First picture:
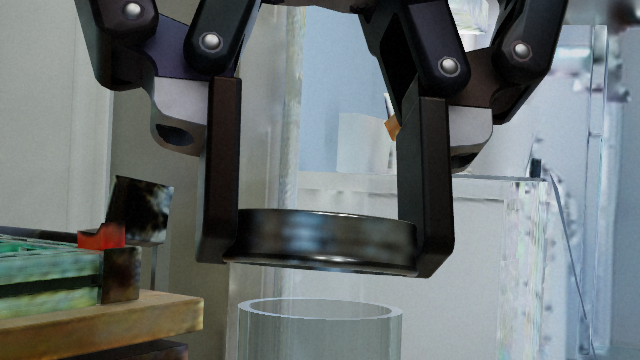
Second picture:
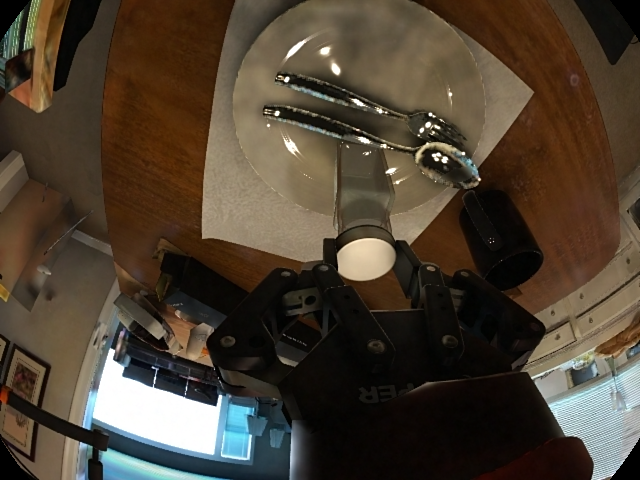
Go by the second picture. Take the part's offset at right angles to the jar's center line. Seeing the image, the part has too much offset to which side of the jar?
The left
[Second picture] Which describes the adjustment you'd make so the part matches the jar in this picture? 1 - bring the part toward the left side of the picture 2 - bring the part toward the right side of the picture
2
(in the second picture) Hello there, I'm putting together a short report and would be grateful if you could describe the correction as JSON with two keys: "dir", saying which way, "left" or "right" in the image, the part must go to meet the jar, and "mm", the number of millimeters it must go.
{"dir": "right", "mm": 1.9}
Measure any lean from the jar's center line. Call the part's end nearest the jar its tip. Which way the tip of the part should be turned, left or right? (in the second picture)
It should be turned to the right.
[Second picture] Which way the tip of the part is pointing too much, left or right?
It points too much to the left.
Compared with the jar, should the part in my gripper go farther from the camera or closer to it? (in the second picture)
It should go closer to the camera.
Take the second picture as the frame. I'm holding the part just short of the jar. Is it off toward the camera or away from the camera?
It's off away from the camera.
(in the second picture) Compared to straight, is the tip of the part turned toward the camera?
No
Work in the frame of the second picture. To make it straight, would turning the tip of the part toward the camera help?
Yes
